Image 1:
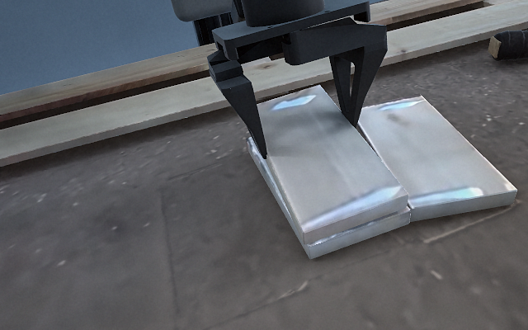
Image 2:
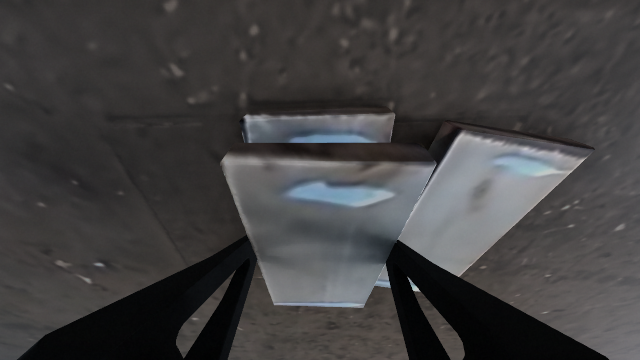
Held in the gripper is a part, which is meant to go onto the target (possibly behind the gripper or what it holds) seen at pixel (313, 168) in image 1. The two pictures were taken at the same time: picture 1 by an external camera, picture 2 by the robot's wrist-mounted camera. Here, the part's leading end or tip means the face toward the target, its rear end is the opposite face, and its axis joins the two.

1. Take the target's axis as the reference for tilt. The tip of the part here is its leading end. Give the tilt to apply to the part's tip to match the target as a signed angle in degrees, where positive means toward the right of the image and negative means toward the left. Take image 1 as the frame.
+2°
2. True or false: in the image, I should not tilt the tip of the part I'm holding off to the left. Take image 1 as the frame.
True
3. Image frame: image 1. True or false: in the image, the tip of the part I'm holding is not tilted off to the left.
False
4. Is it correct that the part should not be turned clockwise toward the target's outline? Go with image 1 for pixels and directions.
Yes
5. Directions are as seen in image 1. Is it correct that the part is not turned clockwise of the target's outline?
No
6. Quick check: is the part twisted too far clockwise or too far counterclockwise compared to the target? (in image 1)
clockwise
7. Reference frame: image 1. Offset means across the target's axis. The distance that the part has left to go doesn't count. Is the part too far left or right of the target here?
right
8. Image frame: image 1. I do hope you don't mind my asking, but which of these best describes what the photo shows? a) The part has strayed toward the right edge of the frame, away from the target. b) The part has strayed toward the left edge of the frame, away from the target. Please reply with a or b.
a
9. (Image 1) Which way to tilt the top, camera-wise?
Away from the camera.
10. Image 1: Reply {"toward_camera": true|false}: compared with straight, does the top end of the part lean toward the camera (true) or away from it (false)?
{"toward_camera": true}
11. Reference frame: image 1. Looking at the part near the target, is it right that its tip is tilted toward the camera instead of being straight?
No
